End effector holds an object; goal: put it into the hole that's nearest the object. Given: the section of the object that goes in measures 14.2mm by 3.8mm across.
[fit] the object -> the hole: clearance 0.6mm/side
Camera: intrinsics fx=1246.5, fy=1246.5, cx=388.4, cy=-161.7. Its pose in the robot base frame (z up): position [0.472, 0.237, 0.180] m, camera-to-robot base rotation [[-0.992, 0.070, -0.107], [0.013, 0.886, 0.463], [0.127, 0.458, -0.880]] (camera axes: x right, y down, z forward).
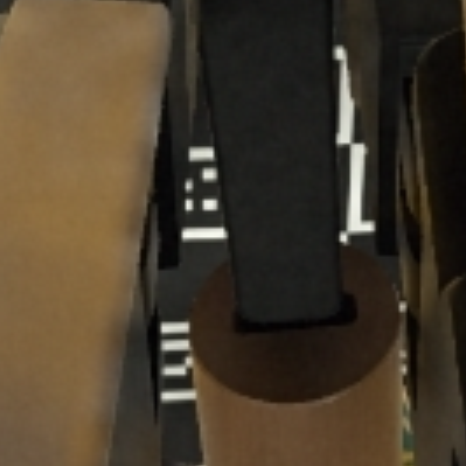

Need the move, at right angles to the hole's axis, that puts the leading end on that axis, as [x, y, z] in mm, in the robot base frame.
[-0.4, 0.0, -2.7]
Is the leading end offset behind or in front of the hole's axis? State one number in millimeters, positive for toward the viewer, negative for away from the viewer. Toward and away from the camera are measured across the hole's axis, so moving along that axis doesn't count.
2.8
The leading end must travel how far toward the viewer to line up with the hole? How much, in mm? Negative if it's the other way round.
-2.8
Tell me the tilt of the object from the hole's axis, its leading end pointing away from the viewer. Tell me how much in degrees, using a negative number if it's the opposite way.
-1
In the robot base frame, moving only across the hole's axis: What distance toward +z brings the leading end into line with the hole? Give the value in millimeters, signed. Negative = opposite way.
-2.7
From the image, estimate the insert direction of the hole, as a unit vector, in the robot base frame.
[0.00, 1.00, 0.00]
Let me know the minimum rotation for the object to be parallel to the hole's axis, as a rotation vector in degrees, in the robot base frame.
[-1, 0, -1]
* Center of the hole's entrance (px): (295, 313)
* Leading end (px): (291, 313)
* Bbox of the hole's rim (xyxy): [232, 291, 358, 335]
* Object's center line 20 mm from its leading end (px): (281, 186)
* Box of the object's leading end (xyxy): [243, 297, 340, 329]
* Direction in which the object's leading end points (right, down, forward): [0.02, 0.89, 0.46]
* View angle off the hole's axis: 42°
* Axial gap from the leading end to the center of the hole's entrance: 3.1 mm
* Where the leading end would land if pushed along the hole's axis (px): (293, 331)
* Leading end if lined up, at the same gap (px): (293, 295)
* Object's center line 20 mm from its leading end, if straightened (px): (283, 187)
